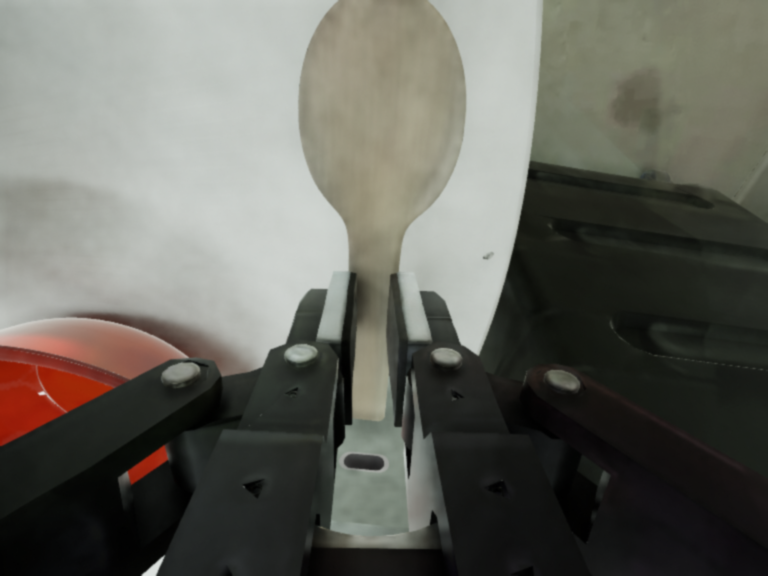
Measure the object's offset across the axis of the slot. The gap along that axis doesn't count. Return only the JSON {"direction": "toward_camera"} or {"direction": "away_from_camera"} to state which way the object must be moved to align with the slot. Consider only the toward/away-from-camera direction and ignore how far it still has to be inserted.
{"direction": "toward_camera"}
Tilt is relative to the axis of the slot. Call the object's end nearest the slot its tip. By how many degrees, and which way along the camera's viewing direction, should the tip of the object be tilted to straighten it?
6.5° toward the camera
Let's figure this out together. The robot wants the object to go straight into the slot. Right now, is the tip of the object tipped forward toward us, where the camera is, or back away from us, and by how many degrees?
Back away from us, 6.5 degrees.
